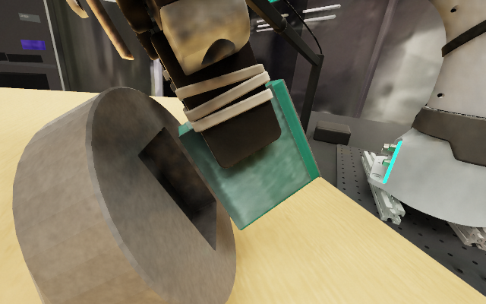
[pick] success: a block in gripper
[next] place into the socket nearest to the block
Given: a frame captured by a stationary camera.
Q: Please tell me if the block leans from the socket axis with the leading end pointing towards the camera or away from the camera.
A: towards
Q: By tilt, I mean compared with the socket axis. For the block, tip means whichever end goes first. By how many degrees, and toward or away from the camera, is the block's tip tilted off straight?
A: 14 degrees, toward the camera.
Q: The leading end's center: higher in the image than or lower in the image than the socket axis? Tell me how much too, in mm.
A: 0 mm
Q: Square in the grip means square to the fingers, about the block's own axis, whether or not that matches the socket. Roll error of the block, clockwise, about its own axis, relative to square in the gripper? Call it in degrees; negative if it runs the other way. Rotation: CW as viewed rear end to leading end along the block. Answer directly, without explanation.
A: 1
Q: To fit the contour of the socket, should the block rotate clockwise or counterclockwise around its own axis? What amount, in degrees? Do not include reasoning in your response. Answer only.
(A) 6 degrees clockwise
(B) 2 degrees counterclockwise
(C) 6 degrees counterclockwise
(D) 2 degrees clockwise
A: B
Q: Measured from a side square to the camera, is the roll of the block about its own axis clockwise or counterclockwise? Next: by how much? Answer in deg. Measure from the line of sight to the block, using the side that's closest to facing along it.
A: counterclockwise, 21 degrees
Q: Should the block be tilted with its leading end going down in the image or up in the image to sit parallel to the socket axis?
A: up
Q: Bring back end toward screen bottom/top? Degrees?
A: Toward screen bottom, 5°
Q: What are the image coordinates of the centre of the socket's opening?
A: [188, 184]
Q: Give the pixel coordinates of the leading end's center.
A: [206, 176]
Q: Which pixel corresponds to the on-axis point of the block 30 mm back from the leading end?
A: [271, 135]
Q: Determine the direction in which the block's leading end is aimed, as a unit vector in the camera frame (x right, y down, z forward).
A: [-0.84, 0.52, -0.17]
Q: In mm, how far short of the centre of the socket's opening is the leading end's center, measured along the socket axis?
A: 8 mm
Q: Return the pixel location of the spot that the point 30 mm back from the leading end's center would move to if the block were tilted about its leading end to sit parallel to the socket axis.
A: [278, 140]
